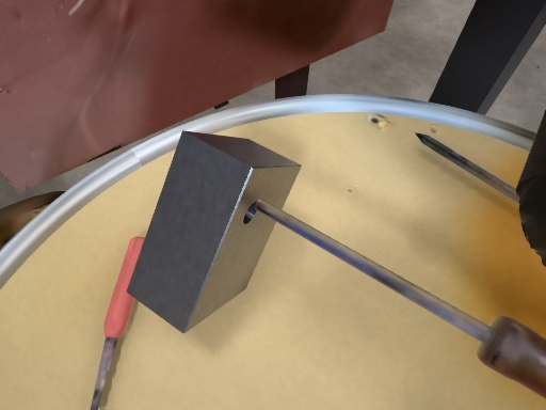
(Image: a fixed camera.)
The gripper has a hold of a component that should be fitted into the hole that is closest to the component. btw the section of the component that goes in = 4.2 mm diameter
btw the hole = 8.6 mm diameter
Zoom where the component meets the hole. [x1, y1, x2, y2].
[210, 140, 320, 250]
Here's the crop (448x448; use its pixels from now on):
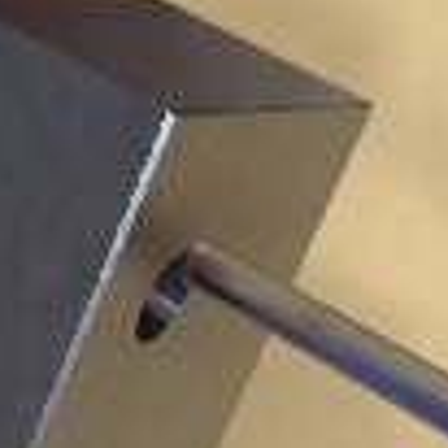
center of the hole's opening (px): [167, 297]
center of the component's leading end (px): [196, 260]
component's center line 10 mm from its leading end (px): [302, 321]
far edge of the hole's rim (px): [182, 304]
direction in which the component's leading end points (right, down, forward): [-0.83, -0.47, 0.29]
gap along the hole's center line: 1.7 mm
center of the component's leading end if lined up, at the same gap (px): [184, 306]

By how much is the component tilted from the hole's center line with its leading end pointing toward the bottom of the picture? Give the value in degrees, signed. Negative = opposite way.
-1

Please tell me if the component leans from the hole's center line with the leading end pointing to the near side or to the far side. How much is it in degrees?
0°

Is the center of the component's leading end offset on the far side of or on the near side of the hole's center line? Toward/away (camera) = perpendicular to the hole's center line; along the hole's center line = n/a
near side

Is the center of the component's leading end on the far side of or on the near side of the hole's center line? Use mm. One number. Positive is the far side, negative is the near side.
-3.0
